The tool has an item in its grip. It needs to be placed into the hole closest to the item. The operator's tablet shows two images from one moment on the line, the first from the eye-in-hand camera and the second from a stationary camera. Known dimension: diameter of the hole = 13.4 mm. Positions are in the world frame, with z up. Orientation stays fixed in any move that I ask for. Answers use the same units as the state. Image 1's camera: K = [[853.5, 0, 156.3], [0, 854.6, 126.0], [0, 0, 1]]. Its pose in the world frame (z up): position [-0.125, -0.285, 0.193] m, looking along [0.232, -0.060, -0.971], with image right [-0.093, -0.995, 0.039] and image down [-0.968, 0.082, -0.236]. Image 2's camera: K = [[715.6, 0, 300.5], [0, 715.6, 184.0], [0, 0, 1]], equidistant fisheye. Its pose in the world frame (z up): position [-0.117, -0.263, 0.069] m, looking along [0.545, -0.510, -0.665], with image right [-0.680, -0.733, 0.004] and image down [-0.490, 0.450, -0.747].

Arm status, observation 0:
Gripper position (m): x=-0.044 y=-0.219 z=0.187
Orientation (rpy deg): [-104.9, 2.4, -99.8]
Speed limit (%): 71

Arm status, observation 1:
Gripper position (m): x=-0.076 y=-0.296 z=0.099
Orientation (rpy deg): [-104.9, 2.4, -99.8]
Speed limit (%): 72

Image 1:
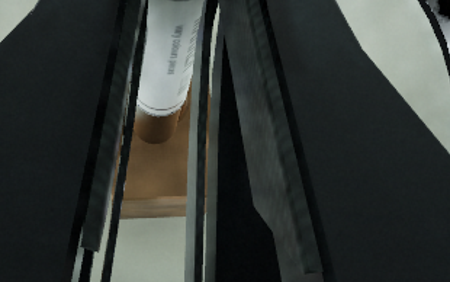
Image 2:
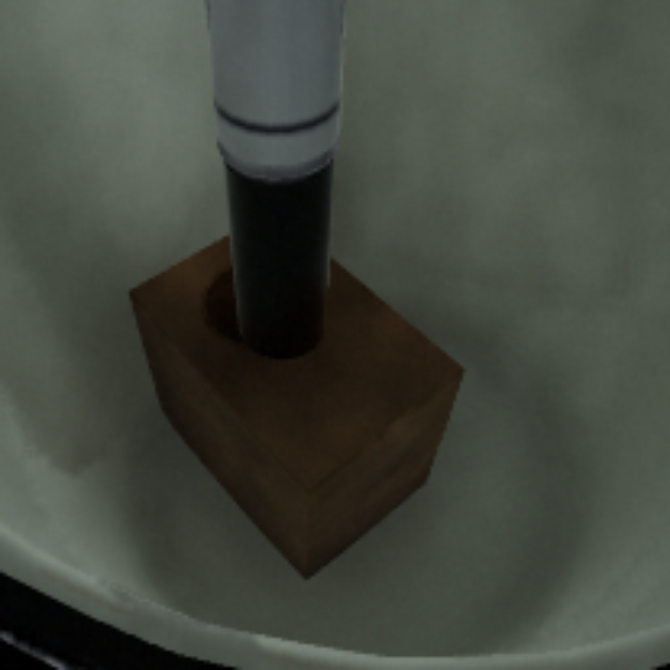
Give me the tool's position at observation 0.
x=-0.044 y=-0.219 z=0.187
